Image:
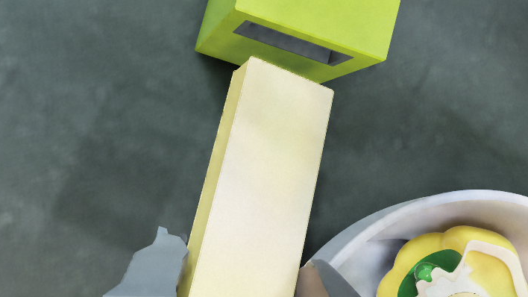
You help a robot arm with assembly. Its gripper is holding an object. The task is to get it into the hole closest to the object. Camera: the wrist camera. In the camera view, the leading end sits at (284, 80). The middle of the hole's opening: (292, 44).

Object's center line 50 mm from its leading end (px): (240, 269)
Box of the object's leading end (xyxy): [233, 54, 334, 102]
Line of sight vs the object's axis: 64°
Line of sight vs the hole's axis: 75°
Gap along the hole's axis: 10.6 mm
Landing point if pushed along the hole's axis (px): (294, 41)
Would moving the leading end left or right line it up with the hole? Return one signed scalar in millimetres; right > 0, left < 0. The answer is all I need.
-0.3
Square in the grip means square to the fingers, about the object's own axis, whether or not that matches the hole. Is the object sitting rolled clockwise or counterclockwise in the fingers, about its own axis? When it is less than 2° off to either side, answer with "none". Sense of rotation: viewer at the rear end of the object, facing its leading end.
Clockwise
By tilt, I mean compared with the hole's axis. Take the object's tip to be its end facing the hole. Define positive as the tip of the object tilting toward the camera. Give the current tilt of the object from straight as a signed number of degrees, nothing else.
-13
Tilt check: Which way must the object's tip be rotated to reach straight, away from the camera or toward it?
The tip must be rotated 13° toward the camera.
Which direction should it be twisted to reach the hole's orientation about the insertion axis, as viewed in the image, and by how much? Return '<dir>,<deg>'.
counterclockwise,6
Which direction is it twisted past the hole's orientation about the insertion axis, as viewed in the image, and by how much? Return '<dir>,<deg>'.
clockwise,6
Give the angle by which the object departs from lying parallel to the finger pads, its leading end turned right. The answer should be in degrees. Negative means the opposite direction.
1
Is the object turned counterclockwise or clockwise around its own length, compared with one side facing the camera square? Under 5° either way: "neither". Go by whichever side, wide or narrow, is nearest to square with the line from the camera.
Clockwise
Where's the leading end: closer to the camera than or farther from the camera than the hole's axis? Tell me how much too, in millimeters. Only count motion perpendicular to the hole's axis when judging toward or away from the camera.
Closer, 3.5 mm
